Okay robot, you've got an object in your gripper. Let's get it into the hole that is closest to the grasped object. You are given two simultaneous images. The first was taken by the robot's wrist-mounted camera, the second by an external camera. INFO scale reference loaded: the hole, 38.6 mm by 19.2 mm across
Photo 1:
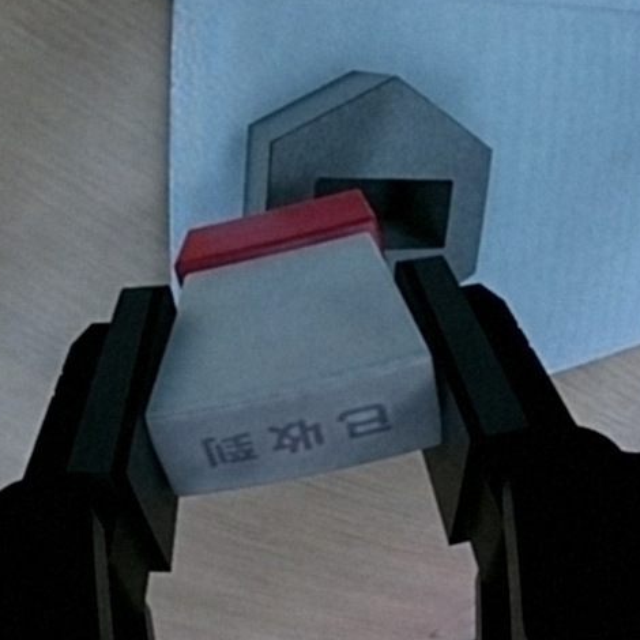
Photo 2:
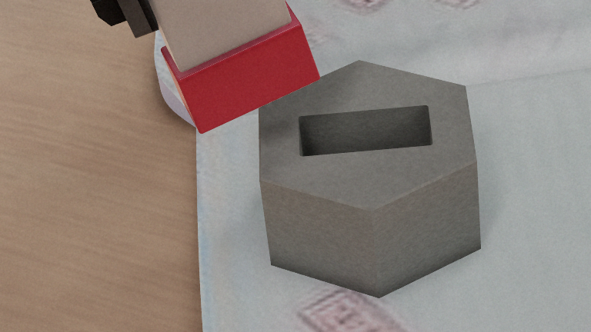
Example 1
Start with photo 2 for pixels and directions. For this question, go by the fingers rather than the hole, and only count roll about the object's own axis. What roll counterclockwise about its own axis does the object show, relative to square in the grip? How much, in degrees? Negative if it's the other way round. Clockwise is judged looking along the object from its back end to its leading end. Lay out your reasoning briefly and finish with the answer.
Across its leading end, its midline runs from (191, 118) to (311, 63)
Square in the fingers, that would run from (189, 113) to (313, 68)
So it's rolled about 8° counterclockwise
Answer: 8

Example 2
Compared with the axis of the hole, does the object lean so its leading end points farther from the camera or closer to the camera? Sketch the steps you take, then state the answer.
Leading end at (251, 90)
30 mm back along its center line: (219, 10)
If it were straight, that would be at (239, 4)
The difference has a component of 1.7 px closer to the camera
At about 2.03 px/mm, that's 1.7 / 2.03 = 0.8 mm
Its back end leans asin(0.8 / 30) = 2° that way, so its leading end points farther from the camera
Answer: Farther

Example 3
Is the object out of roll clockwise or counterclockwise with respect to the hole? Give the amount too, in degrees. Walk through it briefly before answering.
Across its leading end, its midline runs from (191, 118) to (311, 63)
Matched to the hole, that would run from (188, 106) to (315, 75)
So it's rolled about 18° counterclockwise
Answer: Counterclockwise, 18°

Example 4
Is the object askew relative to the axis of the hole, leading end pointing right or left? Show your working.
Leading end at (251, 90)
30 mm back along its center line: (219, 10)
If it were straight, that would be at (239, 4)
The difference has a component of 20.6 px left
At about 3.62 px/mm, that's 20.6 / 3.62 = 5.7 mm
Its back end leans asin(5.7 / 30) = 11° that way, so its leading end points right
Answer: Right

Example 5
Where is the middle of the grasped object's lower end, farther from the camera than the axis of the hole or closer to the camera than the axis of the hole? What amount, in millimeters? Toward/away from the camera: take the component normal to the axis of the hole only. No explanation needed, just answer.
Closer, 0.9 mm

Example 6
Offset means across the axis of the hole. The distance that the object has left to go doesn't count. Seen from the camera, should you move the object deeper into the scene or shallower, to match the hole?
Deeper

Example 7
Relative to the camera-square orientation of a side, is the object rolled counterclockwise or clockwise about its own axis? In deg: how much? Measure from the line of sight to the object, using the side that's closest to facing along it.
Counterclockwise, 5°
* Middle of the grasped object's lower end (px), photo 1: (282, 248)
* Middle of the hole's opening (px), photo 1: (384, 215)
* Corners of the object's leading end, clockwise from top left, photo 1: (186, 229), (359, 187), (376, 265), (209, 305)
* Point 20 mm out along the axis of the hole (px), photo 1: (416, 237)
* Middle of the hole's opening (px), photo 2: (364, 130)
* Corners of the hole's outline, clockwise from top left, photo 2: (298, 116), (428, 104), (433, 145), (299, 156)
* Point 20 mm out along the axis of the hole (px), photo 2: (359, 75)
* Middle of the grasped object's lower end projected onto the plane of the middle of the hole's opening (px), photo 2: (258, 144)
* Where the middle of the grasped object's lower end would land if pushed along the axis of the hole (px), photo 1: (265, 223)
